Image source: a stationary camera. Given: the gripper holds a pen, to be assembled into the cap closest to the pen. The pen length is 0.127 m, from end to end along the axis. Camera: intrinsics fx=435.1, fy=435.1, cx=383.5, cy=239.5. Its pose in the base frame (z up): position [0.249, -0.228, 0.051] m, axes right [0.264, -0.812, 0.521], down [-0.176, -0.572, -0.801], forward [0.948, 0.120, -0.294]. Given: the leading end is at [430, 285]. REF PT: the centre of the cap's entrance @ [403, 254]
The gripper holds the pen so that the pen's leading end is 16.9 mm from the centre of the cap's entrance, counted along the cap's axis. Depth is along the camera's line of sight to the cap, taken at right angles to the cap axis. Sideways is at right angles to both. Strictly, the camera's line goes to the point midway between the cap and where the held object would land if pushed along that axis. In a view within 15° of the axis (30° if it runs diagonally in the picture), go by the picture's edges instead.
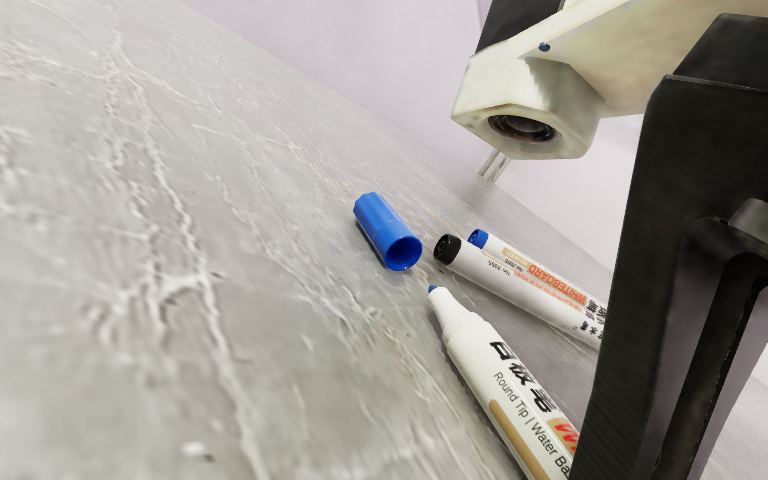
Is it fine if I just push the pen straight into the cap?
Yes. It's lined up and straight, so slide it straight in.

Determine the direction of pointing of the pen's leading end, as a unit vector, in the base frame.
[0.73, 0.68, 0.00]

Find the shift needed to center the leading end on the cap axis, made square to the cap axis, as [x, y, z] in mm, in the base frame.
[-1.2, 1.3, 0.0]

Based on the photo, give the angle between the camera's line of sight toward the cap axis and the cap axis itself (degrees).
43

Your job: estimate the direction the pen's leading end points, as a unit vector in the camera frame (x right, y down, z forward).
[-0.35, -0.52, 0.78]

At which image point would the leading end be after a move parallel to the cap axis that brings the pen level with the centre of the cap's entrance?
[407, 255]
